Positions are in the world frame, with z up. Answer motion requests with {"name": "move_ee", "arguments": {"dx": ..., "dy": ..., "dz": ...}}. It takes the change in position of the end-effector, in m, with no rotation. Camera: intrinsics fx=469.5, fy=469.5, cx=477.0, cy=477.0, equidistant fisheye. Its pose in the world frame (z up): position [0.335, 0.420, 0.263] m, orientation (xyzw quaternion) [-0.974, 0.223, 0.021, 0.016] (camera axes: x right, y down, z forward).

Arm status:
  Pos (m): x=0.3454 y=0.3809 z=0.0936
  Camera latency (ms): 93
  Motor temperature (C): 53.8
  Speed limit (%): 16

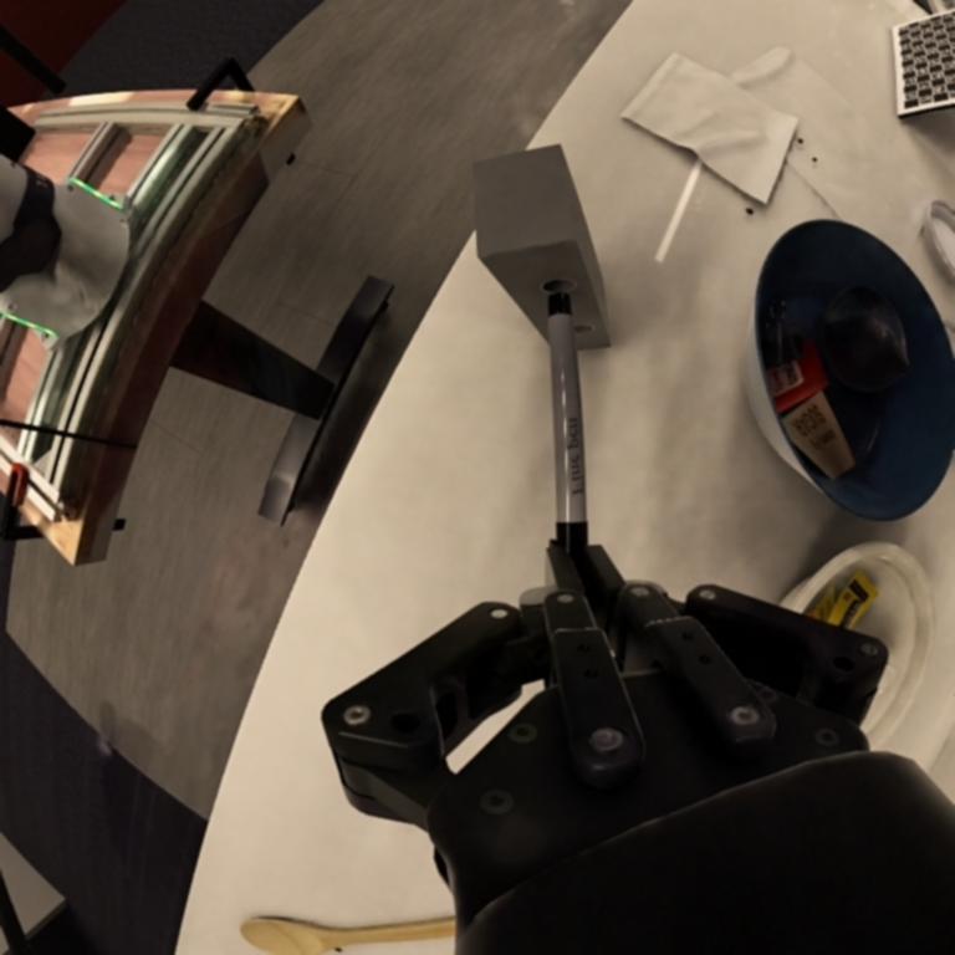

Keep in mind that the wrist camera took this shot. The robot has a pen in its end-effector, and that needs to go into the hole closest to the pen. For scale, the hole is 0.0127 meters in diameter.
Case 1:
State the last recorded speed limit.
16%

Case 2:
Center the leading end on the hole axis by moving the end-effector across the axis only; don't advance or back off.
{"name": "move_ee", "arguments": {"dx": -0.0001, "dy": 0.0000, "dz": 0.0023}}
